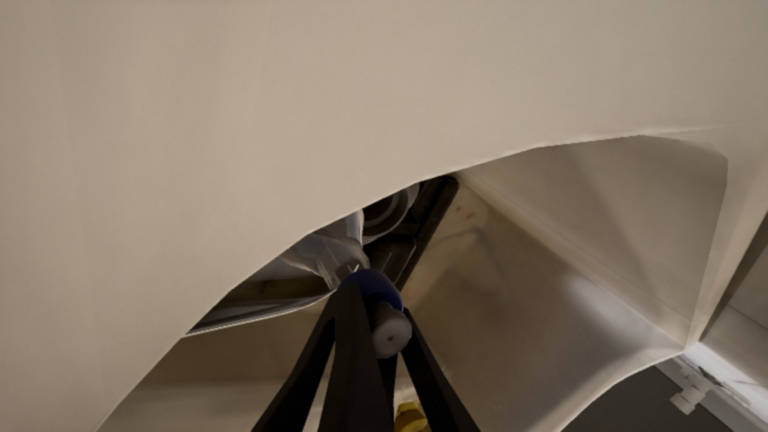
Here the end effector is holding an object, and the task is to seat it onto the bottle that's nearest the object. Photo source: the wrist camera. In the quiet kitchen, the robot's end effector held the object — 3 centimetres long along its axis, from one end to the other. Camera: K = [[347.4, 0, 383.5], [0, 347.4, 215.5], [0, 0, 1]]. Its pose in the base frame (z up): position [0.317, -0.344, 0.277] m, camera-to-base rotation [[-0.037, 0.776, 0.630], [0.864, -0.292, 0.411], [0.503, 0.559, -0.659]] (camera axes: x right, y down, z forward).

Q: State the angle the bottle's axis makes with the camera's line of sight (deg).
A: 53°
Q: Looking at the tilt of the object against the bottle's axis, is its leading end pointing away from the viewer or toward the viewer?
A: Away
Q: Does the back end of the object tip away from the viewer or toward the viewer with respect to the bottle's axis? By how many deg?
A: Toward, 20°
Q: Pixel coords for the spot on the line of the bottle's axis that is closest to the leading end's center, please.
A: [358, 287]
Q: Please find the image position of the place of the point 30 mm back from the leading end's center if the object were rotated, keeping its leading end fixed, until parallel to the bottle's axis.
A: [400, 351]
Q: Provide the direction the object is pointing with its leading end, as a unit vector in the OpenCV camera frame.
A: [-0.37, -0.31, 0.87]
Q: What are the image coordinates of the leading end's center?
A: [363, 295]
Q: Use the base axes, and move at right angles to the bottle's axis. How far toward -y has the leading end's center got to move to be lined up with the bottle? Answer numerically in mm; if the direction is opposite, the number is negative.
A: +2.7
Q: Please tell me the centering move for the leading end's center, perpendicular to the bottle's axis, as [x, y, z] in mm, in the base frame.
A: [-7.5, -2.7, 0.0]
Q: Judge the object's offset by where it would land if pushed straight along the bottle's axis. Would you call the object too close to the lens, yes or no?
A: No
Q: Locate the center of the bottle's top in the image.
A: [349, 274]
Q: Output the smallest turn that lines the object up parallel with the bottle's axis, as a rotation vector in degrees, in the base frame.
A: [-8, 19, 0]
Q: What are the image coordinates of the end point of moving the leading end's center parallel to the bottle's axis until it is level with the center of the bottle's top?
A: [355, 283]
